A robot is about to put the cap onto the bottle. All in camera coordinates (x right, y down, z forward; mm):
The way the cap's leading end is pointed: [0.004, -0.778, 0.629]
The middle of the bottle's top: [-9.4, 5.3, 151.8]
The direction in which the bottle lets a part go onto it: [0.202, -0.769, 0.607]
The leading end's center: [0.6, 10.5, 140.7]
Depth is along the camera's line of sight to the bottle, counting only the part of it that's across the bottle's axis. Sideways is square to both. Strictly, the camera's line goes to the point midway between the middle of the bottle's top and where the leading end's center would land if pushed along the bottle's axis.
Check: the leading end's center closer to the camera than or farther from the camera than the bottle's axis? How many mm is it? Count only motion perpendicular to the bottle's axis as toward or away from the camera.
7.5 mm closer
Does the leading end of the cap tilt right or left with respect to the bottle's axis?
Left
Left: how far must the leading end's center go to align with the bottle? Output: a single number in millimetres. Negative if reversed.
10.8
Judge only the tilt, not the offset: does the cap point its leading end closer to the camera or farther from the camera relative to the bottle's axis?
Farther
